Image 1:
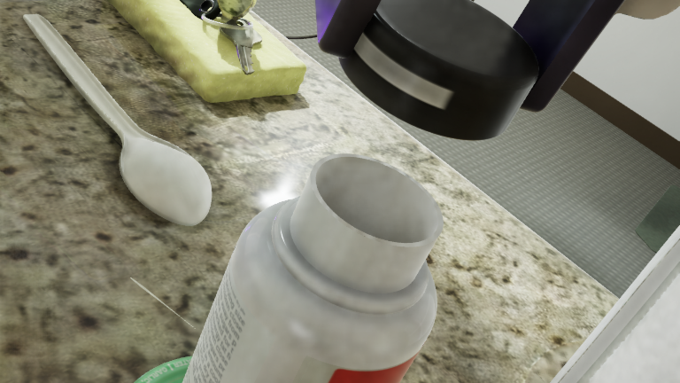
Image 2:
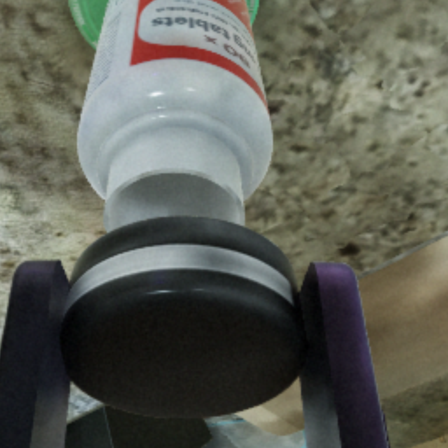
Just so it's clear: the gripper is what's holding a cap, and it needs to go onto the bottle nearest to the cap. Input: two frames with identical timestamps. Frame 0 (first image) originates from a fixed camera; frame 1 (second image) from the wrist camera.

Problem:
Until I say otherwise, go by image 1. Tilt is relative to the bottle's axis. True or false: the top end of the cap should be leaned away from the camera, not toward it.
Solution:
True

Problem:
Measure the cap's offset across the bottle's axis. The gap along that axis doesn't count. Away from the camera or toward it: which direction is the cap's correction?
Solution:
Toward the camera.

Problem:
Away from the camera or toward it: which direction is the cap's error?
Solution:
Away from the camera.

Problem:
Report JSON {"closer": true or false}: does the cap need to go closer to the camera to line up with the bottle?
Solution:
{"closer": true}
